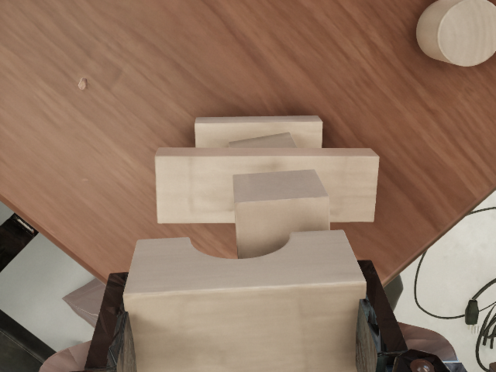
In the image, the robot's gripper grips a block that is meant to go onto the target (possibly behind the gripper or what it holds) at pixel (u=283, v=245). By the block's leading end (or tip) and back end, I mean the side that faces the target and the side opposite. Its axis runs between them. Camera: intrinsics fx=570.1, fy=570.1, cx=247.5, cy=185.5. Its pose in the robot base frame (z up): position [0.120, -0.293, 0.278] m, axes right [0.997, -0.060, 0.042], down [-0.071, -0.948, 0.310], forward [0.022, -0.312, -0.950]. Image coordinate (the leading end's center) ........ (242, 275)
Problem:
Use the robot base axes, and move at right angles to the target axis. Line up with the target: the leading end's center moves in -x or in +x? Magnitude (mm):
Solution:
+x, 13.4 mm
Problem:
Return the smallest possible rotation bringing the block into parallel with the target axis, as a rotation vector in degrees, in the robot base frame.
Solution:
[-6, 0, 0]
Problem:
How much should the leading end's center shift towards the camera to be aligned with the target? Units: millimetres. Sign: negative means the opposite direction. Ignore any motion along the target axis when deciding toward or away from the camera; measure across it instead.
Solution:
5.8
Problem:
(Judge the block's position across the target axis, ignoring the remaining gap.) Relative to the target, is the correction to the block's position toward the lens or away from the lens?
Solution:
Toward the lens
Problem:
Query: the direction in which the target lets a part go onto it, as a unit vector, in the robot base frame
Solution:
[0.00, 0.00, -1.00]
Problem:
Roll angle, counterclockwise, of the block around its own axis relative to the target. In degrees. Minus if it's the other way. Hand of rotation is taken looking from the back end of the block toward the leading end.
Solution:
-1.6
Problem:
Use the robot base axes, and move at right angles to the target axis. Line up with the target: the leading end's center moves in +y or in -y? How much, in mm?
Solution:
+y, 7.1 mm
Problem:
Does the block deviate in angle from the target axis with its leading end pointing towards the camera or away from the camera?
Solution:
towards
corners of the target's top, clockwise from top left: (232, 202), (330, 195), (332, 285), (239, 292)
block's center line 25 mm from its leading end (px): (246, 327)
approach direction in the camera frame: [-0.04, -0.31, 0.95]
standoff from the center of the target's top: 4.3 mm
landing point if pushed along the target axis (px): (241, 269)
